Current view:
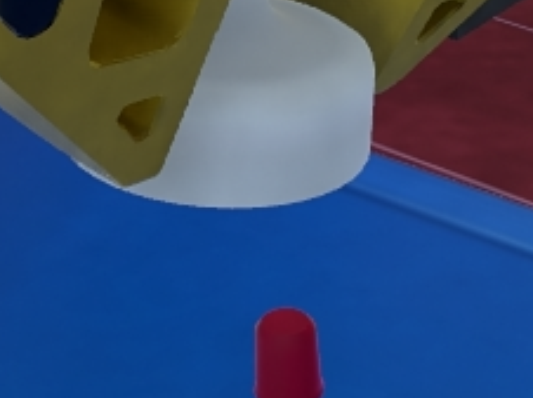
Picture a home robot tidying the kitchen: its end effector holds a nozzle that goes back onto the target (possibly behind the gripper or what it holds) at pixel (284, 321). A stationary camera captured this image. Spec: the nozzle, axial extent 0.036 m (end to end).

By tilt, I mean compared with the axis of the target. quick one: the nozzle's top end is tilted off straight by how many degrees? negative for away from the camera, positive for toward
-4°
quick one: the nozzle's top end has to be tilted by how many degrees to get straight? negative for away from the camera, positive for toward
+4°
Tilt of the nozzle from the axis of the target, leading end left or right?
left
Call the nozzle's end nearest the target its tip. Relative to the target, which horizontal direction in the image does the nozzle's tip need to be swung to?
Right
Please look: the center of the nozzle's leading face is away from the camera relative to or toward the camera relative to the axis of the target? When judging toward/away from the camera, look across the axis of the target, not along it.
toward
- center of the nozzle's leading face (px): (218, 140)
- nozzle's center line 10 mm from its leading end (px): (219, 50)
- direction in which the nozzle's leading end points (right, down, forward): [-0.13, 0.81, 0.58]
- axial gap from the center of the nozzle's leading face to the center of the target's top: 25.1 mm
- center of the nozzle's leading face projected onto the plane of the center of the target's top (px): (234, 334)
